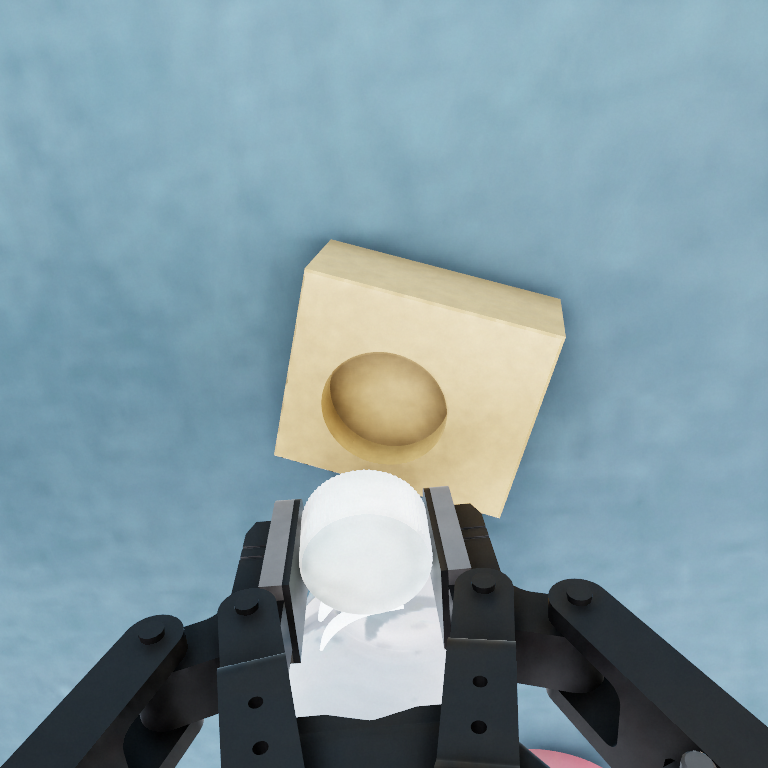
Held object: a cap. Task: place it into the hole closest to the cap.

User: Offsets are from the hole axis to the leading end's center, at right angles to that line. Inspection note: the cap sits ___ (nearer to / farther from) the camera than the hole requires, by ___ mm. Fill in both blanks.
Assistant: Farther from, 15 mm
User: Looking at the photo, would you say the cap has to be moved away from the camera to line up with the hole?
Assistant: No
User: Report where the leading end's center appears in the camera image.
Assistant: (364, 521)
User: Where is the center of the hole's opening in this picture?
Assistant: (383, 410)
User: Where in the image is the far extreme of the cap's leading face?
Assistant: (348, 569)
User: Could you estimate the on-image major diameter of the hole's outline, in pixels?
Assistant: 127 px
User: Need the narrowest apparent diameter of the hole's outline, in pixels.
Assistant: 110 px
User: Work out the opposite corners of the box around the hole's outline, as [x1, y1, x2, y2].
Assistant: [321, 351, 446, 464]
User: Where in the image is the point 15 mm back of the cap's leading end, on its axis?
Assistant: (366, 559)
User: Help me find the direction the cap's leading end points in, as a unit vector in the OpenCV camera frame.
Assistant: [-0.05, -0.45, 0.89]
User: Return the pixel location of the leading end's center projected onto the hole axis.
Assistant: (361, 469)
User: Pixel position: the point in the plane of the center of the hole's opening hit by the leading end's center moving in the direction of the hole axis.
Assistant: (384, 457)
